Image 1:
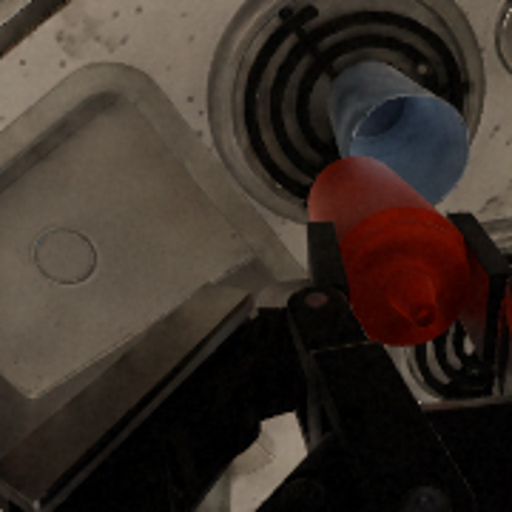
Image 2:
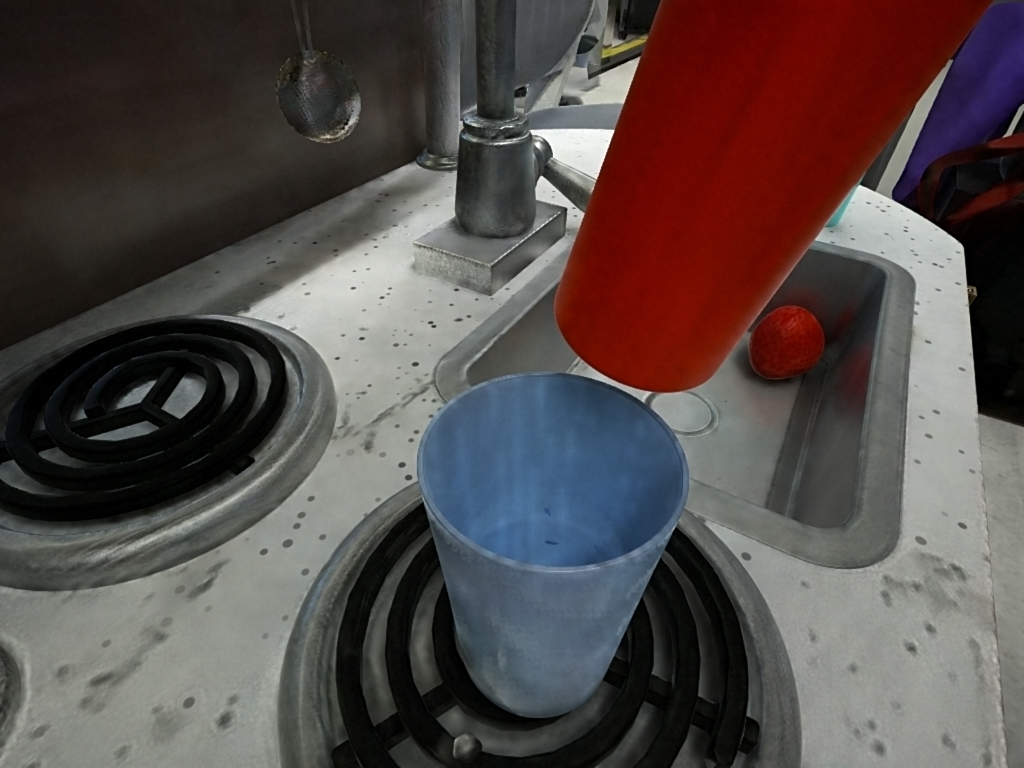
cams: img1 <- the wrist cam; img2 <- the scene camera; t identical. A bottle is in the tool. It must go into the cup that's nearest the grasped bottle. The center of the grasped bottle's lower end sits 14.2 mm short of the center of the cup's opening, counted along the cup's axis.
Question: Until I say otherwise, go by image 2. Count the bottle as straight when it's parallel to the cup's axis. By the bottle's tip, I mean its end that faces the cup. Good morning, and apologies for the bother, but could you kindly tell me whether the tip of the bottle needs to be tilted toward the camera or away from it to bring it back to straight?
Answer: Toward
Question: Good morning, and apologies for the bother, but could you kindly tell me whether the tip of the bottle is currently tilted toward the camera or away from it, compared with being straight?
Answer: Away
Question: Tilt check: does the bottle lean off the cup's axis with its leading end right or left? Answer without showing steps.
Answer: left
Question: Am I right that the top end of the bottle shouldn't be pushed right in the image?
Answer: Yes
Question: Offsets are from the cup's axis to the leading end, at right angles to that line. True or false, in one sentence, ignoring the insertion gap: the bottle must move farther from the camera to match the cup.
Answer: False, it must not move farther from the camera.
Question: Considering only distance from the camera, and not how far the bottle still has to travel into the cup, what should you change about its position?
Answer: Move it closer to the camera
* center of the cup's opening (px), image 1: [409, 156]
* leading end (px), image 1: [355, 202]
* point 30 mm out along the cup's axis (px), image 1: [436, 190]
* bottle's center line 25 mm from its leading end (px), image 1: [366, 220]
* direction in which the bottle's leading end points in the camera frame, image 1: [-0.03, -0.21, 0.98]
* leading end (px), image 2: [635, 329]
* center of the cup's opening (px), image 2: [551, 454]
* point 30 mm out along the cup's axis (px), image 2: [566, 313]
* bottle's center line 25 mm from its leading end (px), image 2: [695, 217]
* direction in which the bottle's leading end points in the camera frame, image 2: [-0.22, 0.64, 0.74]
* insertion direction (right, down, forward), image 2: [-0.03, 0.77, 0.64]
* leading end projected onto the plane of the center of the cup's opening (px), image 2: [624, 386]
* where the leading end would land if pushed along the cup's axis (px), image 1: [346, 186]
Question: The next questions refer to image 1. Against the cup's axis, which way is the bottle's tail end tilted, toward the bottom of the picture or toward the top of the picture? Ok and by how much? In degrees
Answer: up, 13 deg
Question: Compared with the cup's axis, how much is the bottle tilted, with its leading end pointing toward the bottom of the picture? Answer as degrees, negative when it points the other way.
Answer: 13
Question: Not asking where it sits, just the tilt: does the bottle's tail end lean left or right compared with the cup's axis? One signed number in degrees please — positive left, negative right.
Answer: 6
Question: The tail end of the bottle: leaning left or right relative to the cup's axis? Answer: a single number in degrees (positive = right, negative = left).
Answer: -6
